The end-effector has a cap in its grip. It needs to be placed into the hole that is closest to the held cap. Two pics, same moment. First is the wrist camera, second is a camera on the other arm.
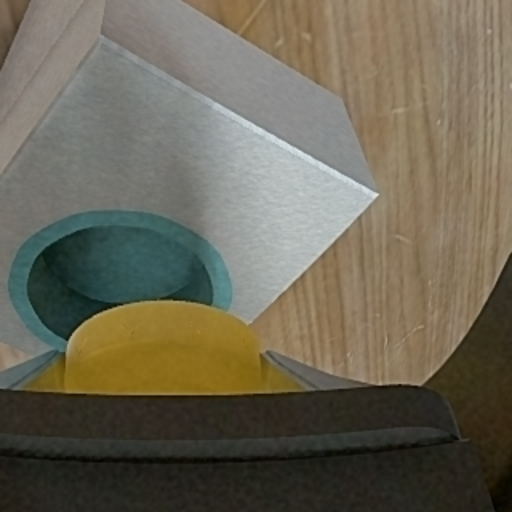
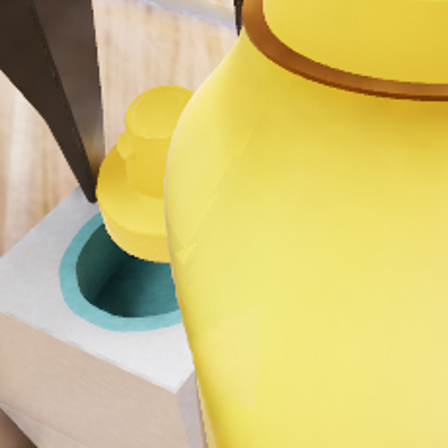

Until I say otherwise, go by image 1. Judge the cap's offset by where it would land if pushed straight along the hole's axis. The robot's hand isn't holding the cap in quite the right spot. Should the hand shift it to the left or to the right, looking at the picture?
It should shift it to the left.
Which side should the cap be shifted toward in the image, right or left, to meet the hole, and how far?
Left, 10.0 mm
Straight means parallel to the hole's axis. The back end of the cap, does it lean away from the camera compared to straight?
Yes
